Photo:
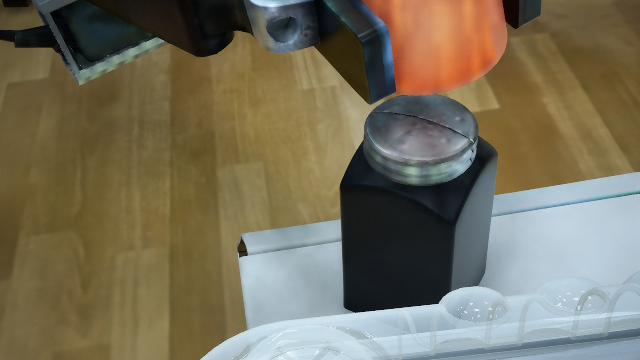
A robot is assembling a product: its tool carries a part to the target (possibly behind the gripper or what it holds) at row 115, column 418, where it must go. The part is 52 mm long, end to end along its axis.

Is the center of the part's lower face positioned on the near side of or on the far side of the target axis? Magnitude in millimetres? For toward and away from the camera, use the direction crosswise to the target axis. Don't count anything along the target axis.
Near side, 1.1 mm

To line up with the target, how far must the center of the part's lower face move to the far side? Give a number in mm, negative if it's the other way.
+1.1

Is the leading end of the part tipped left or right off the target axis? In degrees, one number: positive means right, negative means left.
+5

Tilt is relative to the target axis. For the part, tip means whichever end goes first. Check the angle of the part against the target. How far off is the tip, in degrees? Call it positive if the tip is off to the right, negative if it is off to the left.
+5°

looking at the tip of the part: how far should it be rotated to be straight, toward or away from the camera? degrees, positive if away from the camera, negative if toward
-7°

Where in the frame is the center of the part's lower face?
[424, 42]

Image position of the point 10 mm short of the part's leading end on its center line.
[421, 10]

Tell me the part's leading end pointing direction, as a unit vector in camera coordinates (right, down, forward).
[0.16, 0.68, 0.72]

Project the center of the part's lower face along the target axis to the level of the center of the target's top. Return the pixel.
[424, 117]
